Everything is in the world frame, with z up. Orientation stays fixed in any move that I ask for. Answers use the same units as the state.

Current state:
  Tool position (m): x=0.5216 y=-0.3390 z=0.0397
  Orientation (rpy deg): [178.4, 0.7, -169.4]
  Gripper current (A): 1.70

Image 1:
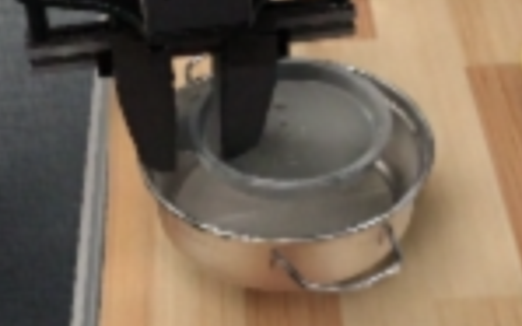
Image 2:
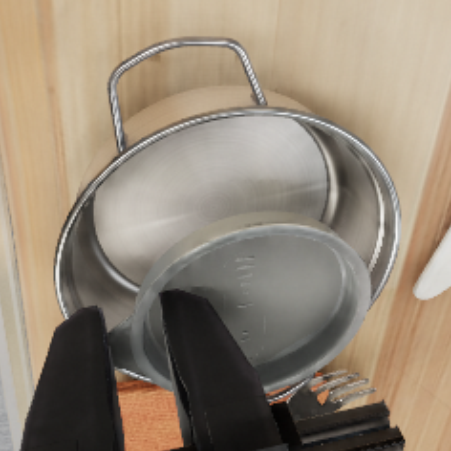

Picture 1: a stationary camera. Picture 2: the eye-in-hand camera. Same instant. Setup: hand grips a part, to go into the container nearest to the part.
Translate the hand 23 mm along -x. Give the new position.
x=0.4986 y=-0.3390 z=0.0397
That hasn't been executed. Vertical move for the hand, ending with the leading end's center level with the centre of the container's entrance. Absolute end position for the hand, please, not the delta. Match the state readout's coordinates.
x=0.5216 y=-0.3390 z=0.0337
